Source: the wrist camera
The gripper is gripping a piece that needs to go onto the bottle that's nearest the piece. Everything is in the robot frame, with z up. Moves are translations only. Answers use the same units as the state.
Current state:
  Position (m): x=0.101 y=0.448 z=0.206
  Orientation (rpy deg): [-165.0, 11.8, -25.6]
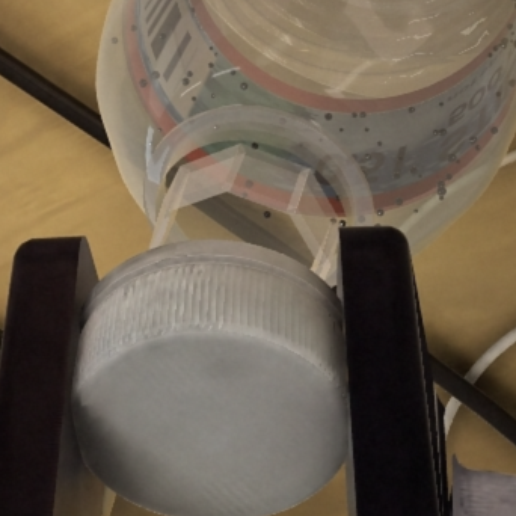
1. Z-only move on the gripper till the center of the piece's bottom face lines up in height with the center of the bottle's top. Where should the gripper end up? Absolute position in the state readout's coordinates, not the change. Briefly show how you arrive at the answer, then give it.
Now at x=0.101 y=0.448 z=0.206
Move by x=0.000 y=0.000 z=-0.025
x: 0.101 + 0.000 = 0.101
y: 0.448 + 0.000 = 0.448
z: 0.206 - 0.025 = 0.181
So: x=0.101 y=0.448 z=0.181
